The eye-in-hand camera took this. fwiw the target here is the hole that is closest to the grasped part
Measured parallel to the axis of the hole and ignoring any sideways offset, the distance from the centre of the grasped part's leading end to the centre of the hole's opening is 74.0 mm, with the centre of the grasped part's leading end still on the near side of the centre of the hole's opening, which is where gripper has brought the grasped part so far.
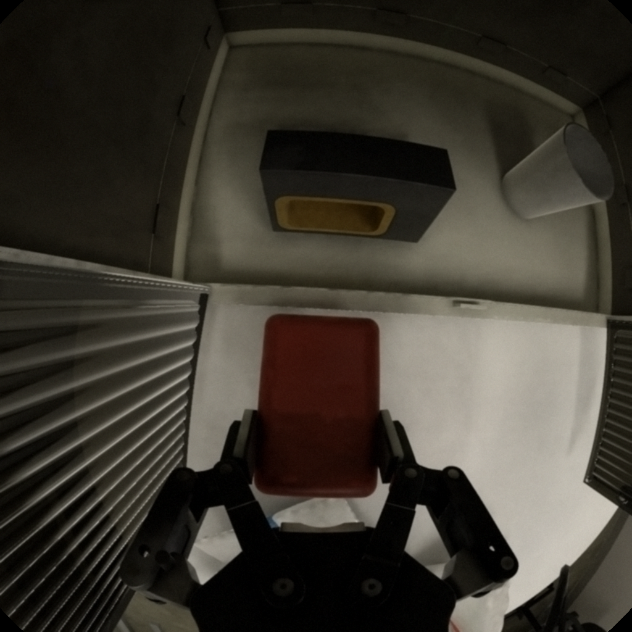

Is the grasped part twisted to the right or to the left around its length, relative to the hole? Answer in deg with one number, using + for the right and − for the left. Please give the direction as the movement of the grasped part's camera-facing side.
0

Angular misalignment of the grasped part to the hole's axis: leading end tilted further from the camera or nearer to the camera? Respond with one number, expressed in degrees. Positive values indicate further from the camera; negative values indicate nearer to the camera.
6

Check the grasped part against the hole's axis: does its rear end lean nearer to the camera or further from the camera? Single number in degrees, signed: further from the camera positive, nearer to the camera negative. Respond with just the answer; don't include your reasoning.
-6

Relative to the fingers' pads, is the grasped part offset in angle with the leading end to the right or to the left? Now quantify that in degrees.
1 deg right

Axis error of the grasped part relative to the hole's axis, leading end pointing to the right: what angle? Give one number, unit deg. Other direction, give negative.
-1

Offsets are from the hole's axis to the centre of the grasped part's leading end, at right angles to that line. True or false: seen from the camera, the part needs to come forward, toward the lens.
False

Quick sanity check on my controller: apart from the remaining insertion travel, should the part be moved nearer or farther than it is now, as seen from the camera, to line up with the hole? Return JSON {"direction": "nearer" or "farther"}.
{"direction": "farther"}

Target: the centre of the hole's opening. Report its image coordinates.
(334, 216)

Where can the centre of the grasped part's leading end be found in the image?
(322, 321)

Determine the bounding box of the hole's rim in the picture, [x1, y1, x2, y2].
[284, 199, 387, 233]

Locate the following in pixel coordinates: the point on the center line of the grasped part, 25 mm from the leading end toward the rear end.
(320, 362)

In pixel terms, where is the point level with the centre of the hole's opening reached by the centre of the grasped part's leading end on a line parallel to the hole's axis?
(327, 214)

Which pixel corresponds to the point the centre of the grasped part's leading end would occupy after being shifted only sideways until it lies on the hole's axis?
(329, 322)

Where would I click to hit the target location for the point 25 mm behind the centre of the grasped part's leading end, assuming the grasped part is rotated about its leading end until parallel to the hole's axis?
(319, 363)
